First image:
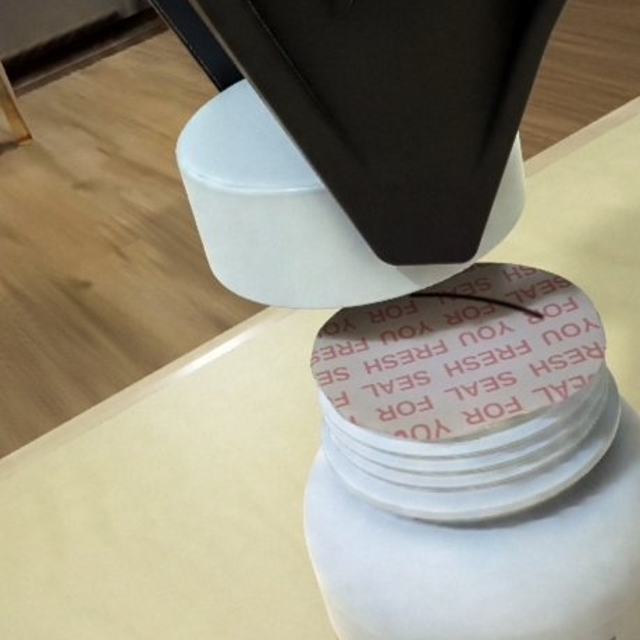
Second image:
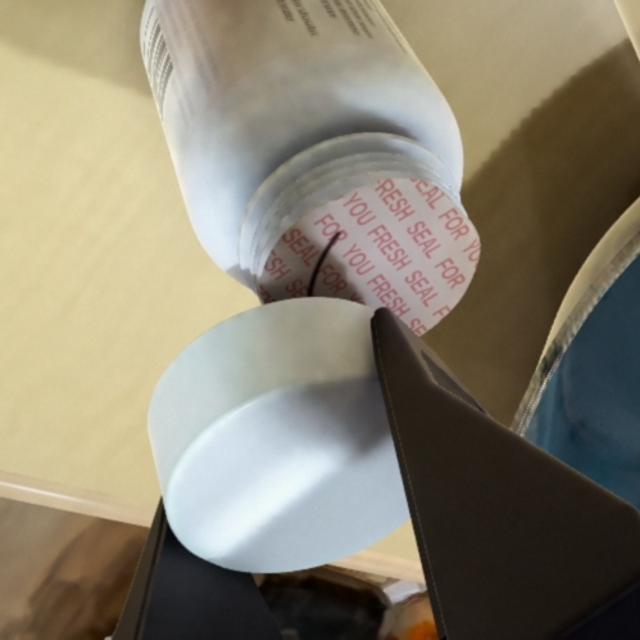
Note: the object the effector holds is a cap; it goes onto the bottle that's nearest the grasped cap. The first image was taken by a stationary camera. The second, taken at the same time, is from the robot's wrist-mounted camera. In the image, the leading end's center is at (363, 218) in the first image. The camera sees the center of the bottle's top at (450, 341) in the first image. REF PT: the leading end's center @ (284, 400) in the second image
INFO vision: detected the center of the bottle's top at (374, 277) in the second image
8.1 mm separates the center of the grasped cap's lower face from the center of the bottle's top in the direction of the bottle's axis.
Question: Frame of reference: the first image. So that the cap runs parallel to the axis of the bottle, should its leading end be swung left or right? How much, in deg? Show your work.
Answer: Leading end at (363, 218)
10 mm back along its center line: (348, 152)
If it were straight, that would be at (348, 152)
The difference has a component of 0.3 px left
At about 7.58 px/mm, that's 0.3 / 7.58 = 0.0 mm
Its back end leans asin(0.0 / 10) = 0° that way
Final answer: 0°
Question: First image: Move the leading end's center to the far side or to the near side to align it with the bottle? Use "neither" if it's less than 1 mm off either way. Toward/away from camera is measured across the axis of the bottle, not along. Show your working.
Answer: The first image: leading end at (363, 218), bottle at (450, 341)
The second image: leading end at (284, 400), bottle at (374, 277)
Let g be the gap along the axis, d the offset away from the first image's camera, and s the offset to the right in the first image
s ≈ -7.8 mm
In the first image it looks 19.0 mm out along the axis: 0.82 g + 0.57 d + 0.02 s = 19.0
In the second image it looks -21.5 mm across the axis (right is positive): -1.0 d - 0.03 s = -21.5
Solving: g = 8.3 mm, d = 21.7 mm
Final answer: Near side
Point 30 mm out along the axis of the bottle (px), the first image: (409, 121)
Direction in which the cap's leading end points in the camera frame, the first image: [0.25, 0.78, 0.57]
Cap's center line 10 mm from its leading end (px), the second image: (300, 448)
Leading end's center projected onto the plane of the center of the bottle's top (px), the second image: (272, 365)
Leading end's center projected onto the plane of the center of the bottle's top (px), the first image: (374, 267)
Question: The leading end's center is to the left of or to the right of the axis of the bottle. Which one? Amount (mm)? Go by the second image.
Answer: Left, 20.8 mm
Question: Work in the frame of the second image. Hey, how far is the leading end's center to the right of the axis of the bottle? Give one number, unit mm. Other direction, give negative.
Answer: -20.8
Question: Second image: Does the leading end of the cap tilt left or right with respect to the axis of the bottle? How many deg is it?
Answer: 0°
